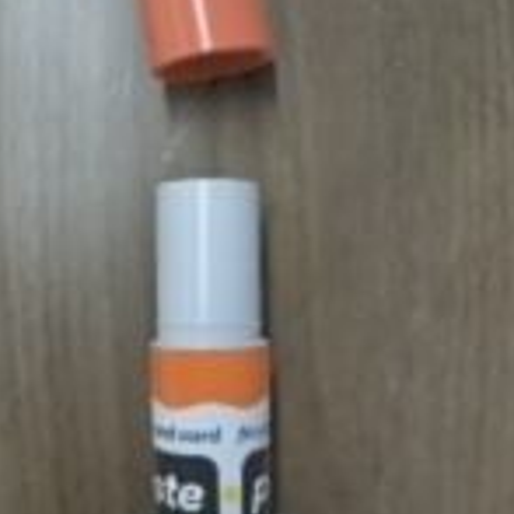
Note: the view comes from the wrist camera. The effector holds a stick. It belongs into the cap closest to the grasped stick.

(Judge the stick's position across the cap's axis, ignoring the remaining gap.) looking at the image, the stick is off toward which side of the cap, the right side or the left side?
the left side
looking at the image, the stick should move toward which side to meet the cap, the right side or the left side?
the right side
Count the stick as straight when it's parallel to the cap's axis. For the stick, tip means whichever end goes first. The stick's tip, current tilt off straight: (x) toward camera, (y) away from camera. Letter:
y
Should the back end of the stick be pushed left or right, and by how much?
Right, 9°
